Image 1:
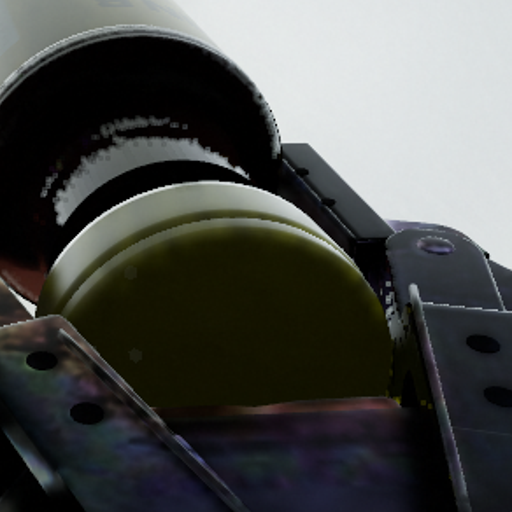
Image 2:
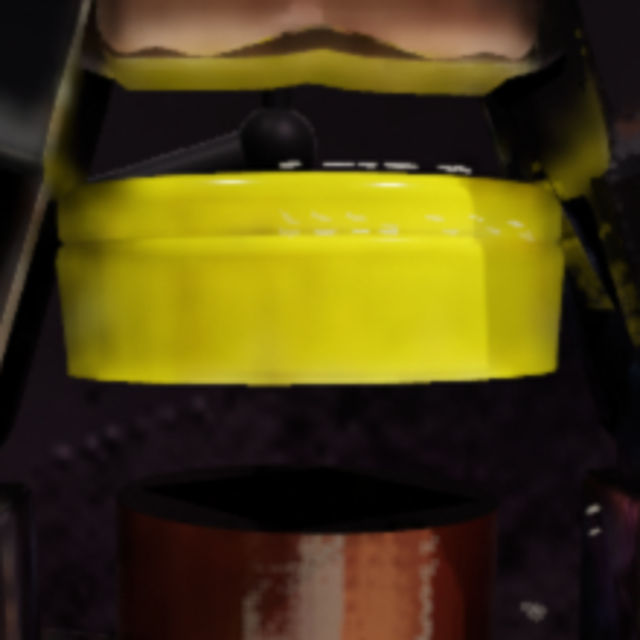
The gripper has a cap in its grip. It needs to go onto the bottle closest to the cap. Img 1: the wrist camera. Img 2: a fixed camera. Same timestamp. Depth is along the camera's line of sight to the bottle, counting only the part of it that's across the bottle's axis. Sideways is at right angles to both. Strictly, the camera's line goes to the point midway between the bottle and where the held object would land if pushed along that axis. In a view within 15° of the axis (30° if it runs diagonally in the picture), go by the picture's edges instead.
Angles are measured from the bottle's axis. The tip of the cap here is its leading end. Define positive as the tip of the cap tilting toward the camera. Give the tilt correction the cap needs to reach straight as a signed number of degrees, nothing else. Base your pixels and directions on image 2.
-2

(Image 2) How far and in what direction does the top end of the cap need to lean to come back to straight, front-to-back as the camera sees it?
2° toward the camera

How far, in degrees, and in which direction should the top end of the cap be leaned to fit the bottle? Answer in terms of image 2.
2° to the right

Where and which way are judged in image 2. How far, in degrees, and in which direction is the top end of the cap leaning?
2° to the left

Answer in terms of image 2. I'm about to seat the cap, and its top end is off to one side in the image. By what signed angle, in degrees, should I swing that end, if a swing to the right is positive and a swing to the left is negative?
2°

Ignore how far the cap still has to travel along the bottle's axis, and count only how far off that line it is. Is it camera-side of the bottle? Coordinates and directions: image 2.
Yes.
